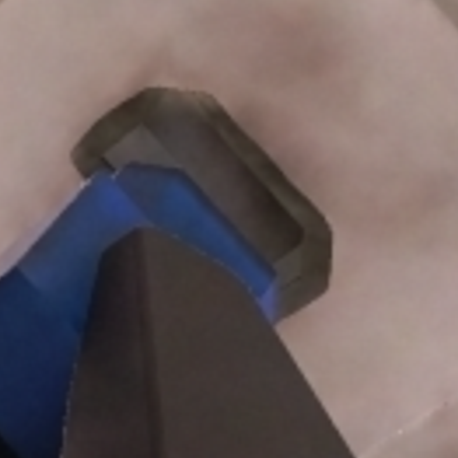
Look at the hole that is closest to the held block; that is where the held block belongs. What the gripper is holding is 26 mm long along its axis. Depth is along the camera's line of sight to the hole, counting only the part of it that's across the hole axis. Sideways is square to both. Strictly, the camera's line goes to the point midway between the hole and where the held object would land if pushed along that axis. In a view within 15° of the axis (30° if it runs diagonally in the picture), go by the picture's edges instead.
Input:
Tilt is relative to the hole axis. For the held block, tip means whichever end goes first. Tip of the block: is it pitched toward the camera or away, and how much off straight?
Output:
Toward, 4°

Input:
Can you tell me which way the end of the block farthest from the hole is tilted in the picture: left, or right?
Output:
Left

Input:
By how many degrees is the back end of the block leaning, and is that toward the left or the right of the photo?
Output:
4°, toward the left.

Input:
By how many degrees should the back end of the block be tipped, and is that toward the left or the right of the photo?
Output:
4°, toward the right.
